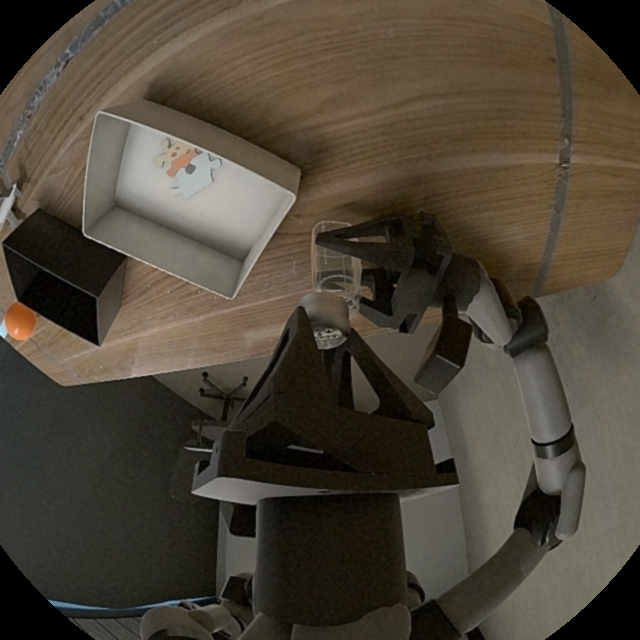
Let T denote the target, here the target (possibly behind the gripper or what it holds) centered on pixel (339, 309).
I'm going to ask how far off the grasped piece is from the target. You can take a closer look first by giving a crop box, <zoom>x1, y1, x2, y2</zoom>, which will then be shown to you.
<zoom>230, 210, 380, 360</zoom>
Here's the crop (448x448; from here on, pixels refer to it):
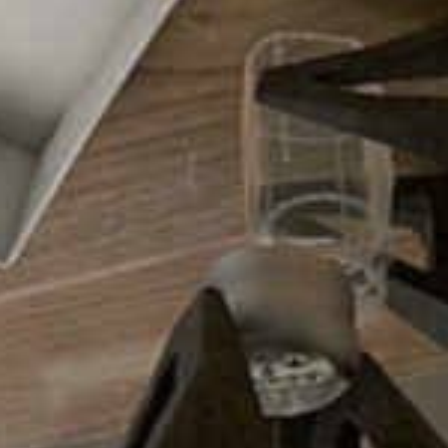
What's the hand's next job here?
Tilt the grasped piece's back end 3° to the right and 3° nearer to the camera, pivoting on its leading end. Shift the grasped piece 11.1 mm to the right and 19.4 mm further from the camera. Then slide it straight on.
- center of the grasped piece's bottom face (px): [276, 298]
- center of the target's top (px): [325, 296]
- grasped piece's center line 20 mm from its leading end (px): [273, 376]
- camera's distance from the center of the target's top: 19.6 cm
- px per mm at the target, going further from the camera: 2.8
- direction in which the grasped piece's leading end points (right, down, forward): [0.04, -0.79, 0.62]
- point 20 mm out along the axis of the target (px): [330, 360]
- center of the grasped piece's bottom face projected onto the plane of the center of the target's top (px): [275, 240]
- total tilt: 4°
